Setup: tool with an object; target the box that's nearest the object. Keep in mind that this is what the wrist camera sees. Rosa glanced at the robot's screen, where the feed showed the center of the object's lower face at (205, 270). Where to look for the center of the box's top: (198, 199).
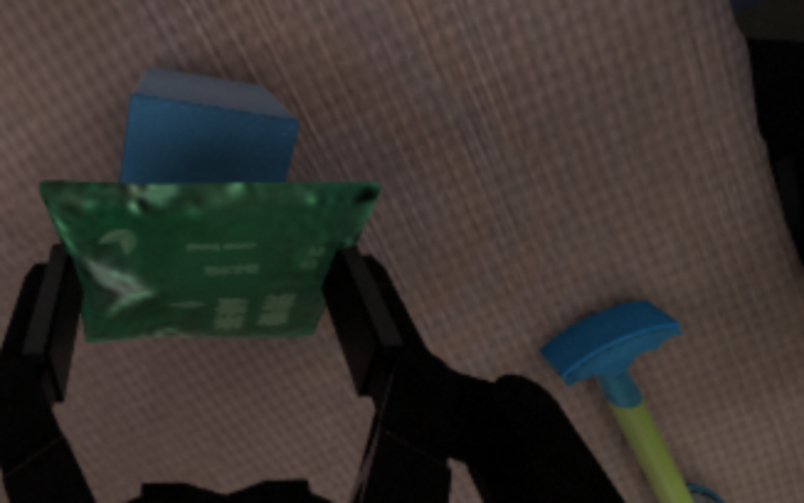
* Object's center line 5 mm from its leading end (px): (206, 284)
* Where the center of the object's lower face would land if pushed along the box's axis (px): (199, 208)
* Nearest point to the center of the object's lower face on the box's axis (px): (205, 259)
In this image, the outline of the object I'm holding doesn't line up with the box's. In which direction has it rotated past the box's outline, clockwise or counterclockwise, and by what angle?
Counterclockwise, 8°.
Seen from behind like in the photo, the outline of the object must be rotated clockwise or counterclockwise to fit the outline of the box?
clockwise
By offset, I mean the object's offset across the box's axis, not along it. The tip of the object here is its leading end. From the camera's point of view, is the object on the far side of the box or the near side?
The far side
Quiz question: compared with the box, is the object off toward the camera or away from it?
Away from it
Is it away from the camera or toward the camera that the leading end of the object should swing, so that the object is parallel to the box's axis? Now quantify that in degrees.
28° away
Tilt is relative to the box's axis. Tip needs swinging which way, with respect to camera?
Away from the camera.
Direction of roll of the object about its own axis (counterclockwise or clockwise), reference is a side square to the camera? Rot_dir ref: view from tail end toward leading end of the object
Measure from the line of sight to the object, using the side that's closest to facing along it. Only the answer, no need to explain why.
Clockwise
